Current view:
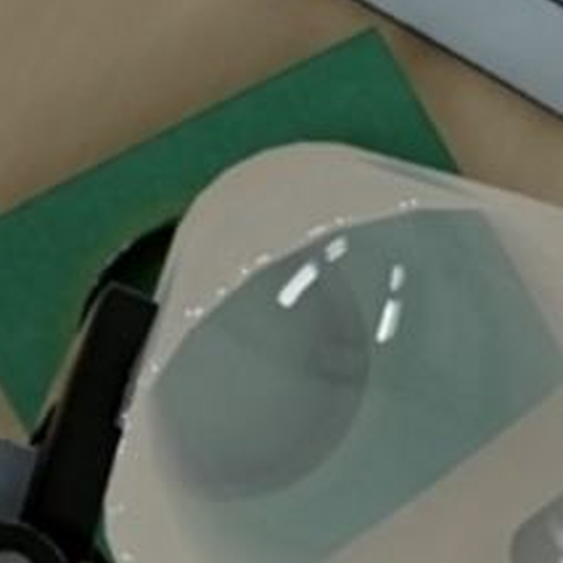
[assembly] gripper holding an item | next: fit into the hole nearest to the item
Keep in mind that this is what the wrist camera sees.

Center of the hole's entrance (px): (227, 356)
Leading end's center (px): (311, 286)
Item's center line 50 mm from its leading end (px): (368, 390)
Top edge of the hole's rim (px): (229, 207)
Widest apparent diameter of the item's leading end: 291 px
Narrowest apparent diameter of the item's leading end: 270 px
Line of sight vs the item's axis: 21°
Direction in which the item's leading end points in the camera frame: [-0.17, -0.10, 0.98]
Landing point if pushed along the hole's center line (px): (289, 290)
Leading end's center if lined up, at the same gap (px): (243, 358)
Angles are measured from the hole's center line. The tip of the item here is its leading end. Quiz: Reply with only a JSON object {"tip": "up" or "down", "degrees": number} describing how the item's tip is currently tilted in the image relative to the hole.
{"tip": "up", "degrees": 21}
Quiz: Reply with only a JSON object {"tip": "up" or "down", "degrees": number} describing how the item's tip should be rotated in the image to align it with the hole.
{"tip": "down", "degrees": 21}
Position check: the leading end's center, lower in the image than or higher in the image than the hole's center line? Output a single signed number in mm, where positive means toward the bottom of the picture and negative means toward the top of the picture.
-15
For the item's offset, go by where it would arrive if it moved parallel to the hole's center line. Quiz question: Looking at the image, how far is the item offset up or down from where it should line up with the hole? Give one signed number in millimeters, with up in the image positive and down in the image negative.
+15 mm
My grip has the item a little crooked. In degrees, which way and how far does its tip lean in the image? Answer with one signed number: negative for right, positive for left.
-5°
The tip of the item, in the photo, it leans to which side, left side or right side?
right
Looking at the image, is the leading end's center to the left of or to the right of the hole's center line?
Right
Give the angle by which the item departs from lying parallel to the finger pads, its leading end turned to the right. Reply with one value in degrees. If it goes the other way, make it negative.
-1
